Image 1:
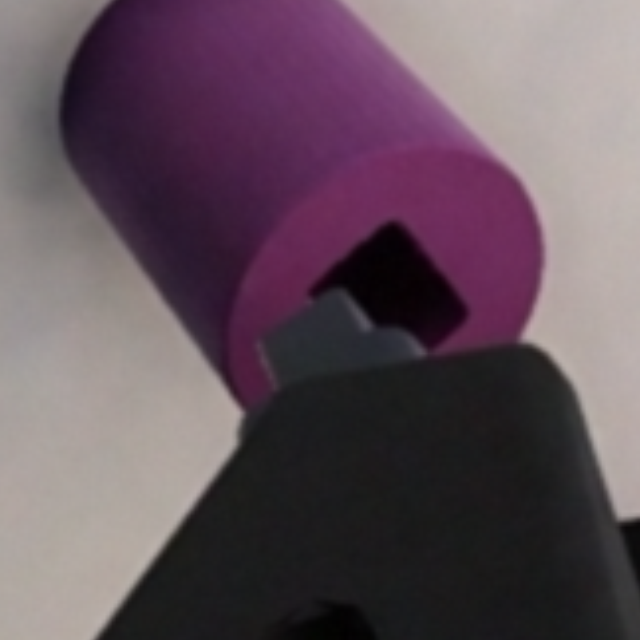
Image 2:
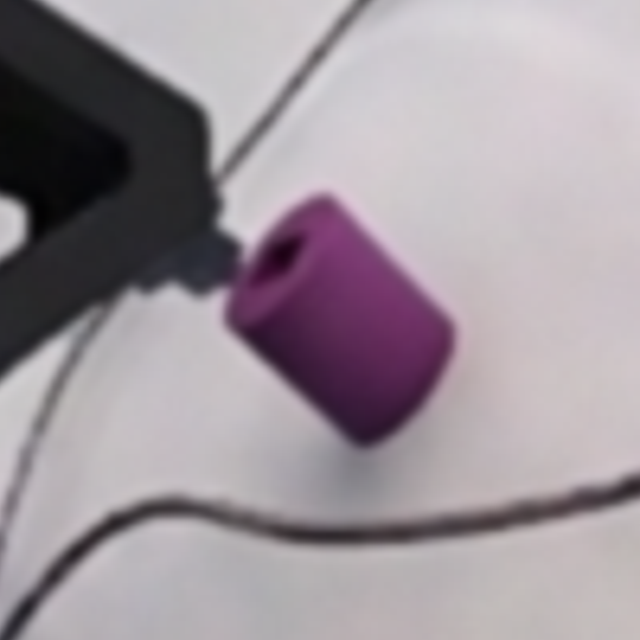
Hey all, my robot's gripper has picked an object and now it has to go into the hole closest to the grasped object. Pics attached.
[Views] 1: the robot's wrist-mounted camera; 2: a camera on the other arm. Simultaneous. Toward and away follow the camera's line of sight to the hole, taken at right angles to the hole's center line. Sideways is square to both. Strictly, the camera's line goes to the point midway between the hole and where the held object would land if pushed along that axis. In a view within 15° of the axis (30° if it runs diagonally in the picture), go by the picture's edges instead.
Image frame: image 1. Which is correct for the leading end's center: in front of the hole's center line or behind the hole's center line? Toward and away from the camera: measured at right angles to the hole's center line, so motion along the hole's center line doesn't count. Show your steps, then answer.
Image 1: leading end at [334, 357], hole at [390, 304]
Image 2: leading end at [221, 272], hole at [278, 259]
Let g be the gap along the axis, d the offset away from image 1's camera, and s the offset to the right in image 1
s ≈ -4.2 mm
In image 1 it looks 0.2 mm out along the axis: 0.69 g + 0.72 d + 0.02 s = 0.2
In image 2 it looks 5.0 mm out along the axis: 0.92 g - 0.32 d + 0.21 s = 5.0
Solving: g = 4.9 mm, d = -4.3 mm
Answer: in front
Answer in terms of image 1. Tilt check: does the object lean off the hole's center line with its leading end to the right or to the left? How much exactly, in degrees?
right, 9°
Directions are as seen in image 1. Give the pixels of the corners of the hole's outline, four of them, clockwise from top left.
[301, 292], [396, 213], [474, 315], [384, 391]
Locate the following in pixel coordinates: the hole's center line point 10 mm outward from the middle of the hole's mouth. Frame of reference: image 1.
[475, 404]
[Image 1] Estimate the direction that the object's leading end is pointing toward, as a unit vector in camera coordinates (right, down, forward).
[-0.31, -0.49, 0.81]
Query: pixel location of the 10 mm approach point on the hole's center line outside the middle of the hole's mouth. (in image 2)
[230, 210]
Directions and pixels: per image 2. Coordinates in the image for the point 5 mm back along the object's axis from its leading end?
[194, 253]
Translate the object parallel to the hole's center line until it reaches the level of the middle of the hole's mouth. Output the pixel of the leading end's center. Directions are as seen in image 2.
[245, 295]
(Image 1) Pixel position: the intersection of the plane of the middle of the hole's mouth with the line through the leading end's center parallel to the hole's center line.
[296, 309]
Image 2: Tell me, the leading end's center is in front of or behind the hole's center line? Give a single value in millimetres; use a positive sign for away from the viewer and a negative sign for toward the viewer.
1.4
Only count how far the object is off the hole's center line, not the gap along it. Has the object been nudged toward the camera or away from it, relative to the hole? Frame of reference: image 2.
Away from it
